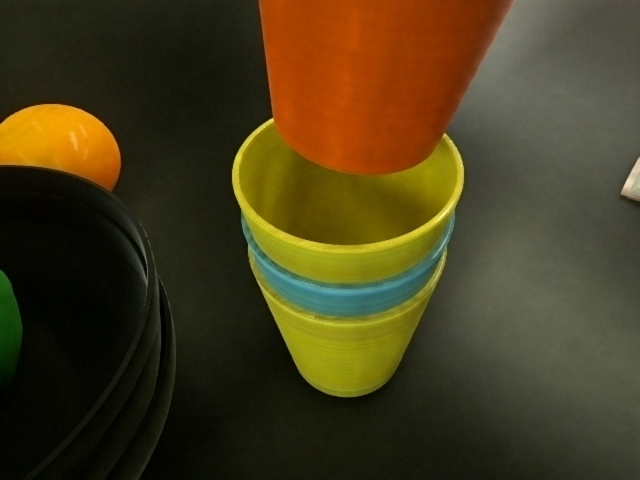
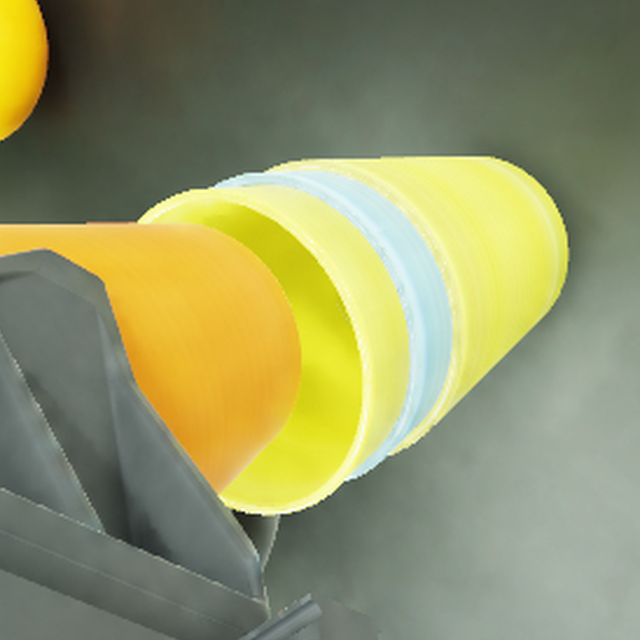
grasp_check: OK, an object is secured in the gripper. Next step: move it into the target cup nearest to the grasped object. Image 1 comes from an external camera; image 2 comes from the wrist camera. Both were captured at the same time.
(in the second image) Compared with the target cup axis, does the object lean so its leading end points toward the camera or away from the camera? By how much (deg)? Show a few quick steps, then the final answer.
If it were straight, the object would be seen about 44° from end-on
It's seen about 37° from end-on
Its rear end leans 44 - 37 = 7° toward the camera, so its leading end points away from the camera
Answer: away, 7 degrees
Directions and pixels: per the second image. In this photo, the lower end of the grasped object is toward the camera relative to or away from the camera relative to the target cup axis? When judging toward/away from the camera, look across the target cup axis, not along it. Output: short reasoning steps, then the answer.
The second image: leading end at (195, 344), target cup at (226, 356)
The first image: leading end at (356, 123), target cup at (346, 164)
Let g be the gap along the axis, d the offset away from the second image's camera, and s the offset downward in the second image
s ≈ -5.3 mm
In the second image it looks 5.2 mm out along the axis: 0.69 g + 0.73 d + 0.01 s = 5.2
In the first image it looks 3.0 mm across the axis (right is positive): -0.98 d + 0.21 s = 3.0
Solving: g = 12.1 mm, d = -4.2 mm
Answer: toward
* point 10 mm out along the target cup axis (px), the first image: (346, 140)
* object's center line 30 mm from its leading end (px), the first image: (372, 36)
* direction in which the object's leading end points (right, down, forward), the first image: [-0.10, 0.68, 0.73]
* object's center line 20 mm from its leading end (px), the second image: (142, 366)
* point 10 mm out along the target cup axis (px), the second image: (198, 368)
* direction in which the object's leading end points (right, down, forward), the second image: [0.61, -0.23, 0.76]
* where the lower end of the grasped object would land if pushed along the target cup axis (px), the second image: (229, 330)
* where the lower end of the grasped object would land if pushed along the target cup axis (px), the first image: (355, 152)
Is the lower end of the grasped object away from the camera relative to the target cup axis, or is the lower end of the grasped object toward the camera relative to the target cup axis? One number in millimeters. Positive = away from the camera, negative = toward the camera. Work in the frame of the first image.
6.1
